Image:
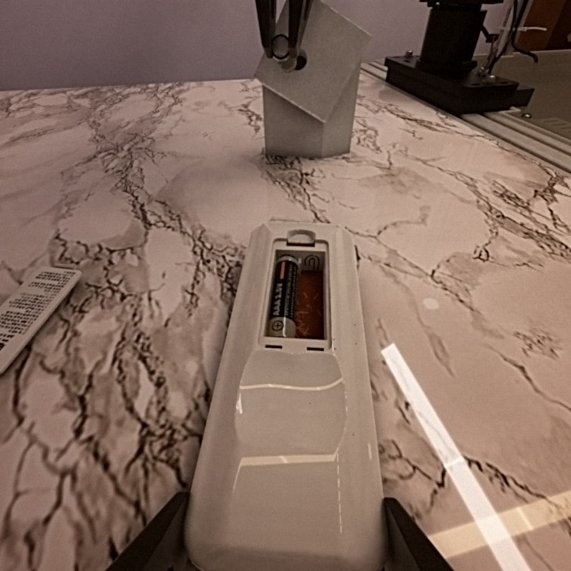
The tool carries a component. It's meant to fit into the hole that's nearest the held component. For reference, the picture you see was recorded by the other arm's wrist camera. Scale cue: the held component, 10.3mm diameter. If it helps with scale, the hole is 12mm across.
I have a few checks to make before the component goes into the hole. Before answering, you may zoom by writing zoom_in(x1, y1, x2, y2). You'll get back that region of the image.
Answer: zoom_in(230, 0, 330, 100)
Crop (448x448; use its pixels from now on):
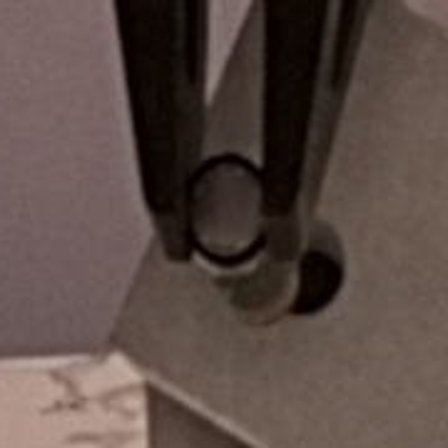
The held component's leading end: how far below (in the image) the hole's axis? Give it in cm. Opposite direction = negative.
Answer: 0.47
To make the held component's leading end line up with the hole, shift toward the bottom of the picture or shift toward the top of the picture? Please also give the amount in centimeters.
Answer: up, 0.47 cm
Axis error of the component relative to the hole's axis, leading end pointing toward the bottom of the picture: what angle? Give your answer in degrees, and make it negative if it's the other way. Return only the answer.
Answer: 0
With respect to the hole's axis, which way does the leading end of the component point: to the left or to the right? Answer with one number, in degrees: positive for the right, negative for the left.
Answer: 1
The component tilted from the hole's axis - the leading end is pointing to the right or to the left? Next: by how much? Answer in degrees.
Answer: right, 1°
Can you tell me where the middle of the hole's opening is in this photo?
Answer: (302, 265)
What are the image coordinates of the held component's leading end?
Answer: (261, 282)
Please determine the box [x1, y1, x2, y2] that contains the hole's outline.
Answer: [260, 213, 345, 315]
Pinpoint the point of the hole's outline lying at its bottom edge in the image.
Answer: (302, 315)
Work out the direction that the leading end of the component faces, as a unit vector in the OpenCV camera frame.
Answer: [0.09, -0.42, 0.90]
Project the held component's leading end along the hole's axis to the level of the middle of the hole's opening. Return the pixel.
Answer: (268, 305)
